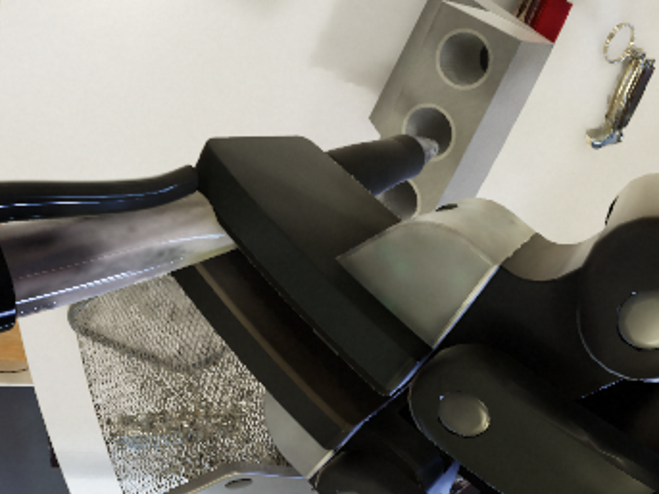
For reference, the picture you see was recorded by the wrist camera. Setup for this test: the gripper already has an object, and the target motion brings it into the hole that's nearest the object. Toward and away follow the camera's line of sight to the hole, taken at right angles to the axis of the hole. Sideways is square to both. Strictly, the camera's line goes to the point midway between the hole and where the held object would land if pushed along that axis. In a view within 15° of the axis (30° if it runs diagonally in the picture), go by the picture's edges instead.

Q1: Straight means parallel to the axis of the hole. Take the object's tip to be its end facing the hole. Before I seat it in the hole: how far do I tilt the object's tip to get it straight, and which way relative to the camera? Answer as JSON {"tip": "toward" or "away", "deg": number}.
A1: {"tip": "toward", "deg": 5}
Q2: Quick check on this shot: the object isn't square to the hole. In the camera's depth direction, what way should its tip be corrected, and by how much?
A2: Toward the camera, 5°
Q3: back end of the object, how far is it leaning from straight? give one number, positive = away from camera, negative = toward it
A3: -5°
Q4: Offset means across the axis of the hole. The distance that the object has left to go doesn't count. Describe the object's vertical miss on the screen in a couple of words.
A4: Too far down
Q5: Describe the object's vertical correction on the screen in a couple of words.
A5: Move it up
